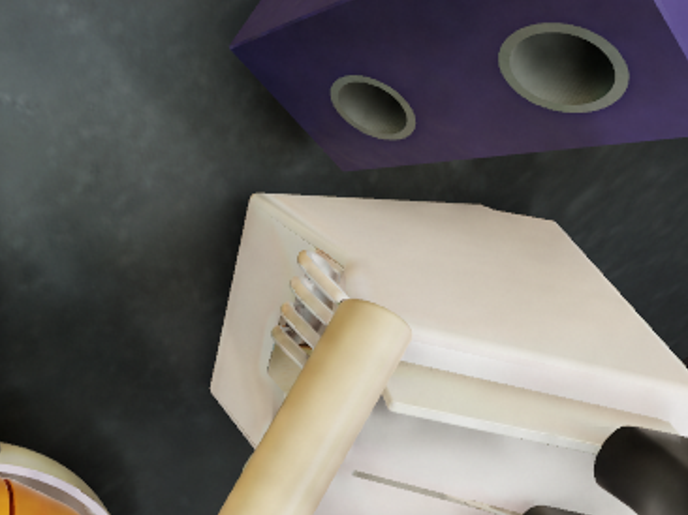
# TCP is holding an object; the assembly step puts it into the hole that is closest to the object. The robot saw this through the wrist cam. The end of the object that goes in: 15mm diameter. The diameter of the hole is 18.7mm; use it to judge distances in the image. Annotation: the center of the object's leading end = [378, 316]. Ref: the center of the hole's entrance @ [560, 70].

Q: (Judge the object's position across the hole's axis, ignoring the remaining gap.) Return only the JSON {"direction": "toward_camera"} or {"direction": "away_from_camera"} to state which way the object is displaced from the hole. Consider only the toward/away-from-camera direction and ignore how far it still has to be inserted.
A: {"direction": "away_from_camera"}
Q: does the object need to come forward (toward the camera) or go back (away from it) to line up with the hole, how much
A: forward, 6 mm
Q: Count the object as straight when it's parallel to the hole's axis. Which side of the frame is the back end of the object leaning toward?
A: Right
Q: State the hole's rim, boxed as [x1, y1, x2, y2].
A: [509, 32, 615, 105]
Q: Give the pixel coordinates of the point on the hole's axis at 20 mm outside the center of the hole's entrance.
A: [505, 155]
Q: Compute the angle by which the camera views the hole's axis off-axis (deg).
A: 52°
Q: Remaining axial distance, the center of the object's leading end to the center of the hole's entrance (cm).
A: 5.7 cm
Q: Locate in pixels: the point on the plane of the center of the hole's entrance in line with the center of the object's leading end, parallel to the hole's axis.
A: [529, 81]
